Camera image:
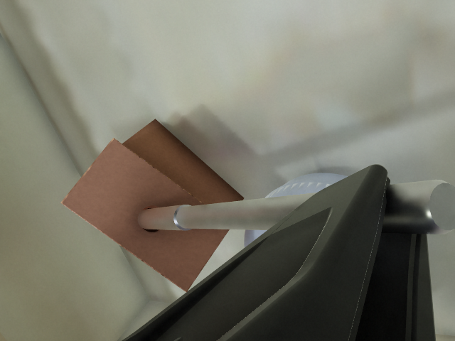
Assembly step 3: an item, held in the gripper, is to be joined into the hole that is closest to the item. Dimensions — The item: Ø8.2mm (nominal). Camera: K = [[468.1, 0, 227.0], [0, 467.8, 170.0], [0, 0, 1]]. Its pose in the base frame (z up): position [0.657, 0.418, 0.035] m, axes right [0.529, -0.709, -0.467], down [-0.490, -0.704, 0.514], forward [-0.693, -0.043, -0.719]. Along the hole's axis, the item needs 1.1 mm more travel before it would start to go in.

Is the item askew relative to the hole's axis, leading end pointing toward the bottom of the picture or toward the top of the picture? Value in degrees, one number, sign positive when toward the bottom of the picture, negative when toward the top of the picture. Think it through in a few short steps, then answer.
Leading end at [147, 219]
50 mm back along its center line: [186, 217]
If it were straight, that would be at [156, 209]
The difference has a component of 7.4 px toward the bottom of the picture
At about 3.2 px/mm, that's 7.4 / 3.2 = 2.3 mm
Its rear end leans asin(2.3 / 50) = 3° that way, so its leading end points toward the top of the picture
Final answer: -3
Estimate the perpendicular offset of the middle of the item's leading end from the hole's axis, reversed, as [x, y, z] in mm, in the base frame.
[0.8, -1.4, -1.4]
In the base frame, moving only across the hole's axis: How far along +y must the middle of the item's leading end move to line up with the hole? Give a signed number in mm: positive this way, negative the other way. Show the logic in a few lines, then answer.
Move right ≈ 2.1 mm, along [0.35, -0.73, -0.59]
Move toward the bottom of the picture ≈ -0.2 mm, along [-0.37, -0.69, 0.63]
y: 2.1 × -0.73 + -0.2 × -0.69 = -1.4 mm
Final answer: -1.4
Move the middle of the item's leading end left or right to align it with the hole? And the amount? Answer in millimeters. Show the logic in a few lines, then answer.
Leading end at [147, 219], hole at [152, 218]
Gap along the axis ≈ 1.1 mm
Pushed straight in, it lands at [147, 219]
Its miss has a component of 5.2 px left
Scale that way ≈ 2.44 px/mm
Offset = 5.2 / 2.44 = 2.1 mm
Final answer: Right, 2.1 mm
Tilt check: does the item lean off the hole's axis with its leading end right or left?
Left
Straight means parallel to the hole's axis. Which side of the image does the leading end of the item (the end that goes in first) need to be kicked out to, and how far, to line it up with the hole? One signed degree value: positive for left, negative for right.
-11°
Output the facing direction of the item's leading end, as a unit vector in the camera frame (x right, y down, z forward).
[-0.40, 0.10, 0.91]
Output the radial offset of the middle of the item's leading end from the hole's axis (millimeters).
2.2 mm
